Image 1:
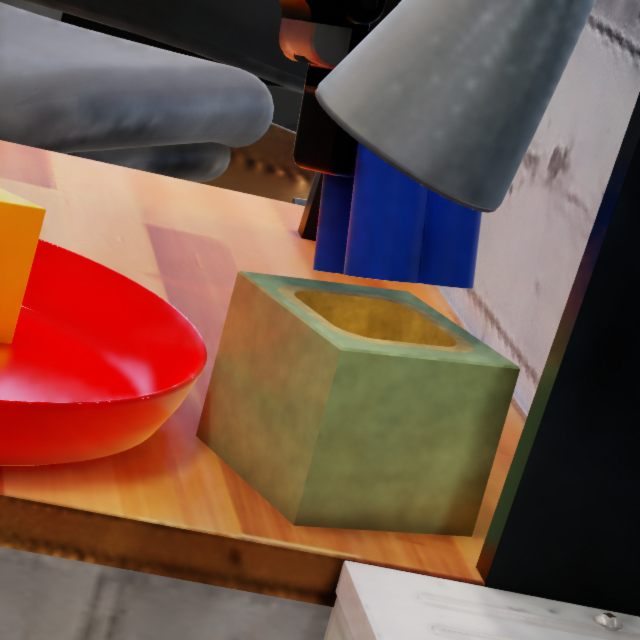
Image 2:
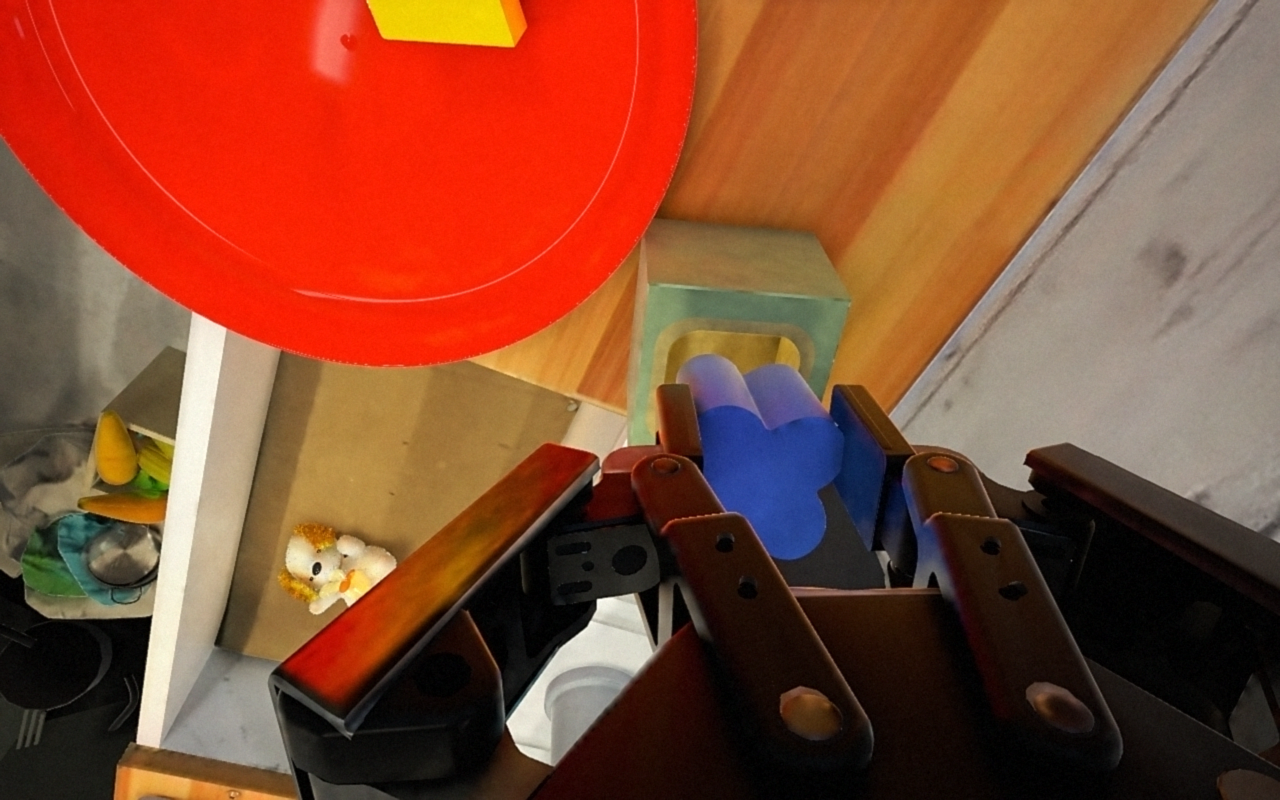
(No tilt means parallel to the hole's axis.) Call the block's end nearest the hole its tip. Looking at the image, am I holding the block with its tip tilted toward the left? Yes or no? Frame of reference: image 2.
Yes
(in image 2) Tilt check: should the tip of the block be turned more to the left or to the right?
right
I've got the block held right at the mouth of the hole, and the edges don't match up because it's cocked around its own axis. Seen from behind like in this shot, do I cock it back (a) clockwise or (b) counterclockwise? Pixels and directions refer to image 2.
b
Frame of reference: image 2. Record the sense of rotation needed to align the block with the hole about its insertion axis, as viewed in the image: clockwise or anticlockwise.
anticlockwise
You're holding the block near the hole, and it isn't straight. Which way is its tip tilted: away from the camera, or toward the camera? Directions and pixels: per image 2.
away
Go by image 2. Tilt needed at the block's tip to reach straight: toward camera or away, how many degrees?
Toward, 14°
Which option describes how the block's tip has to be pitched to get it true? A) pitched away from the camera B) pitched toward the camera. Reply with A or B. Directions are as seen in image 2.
B
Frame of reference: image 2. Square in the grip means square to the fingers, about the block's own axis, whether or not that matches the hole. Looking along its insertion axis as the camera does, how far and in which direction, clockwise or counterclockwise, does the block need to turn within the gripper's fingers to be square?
It needs to turn 9° counterclockwise in the fingers.
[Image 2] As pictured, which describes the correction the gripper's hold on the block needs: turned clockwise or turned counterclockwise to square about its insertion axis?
It needs to be turned counterclockwise.
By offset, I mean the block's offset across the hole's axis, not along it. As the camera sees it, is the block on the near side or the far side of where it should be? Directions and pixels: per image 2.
the far side
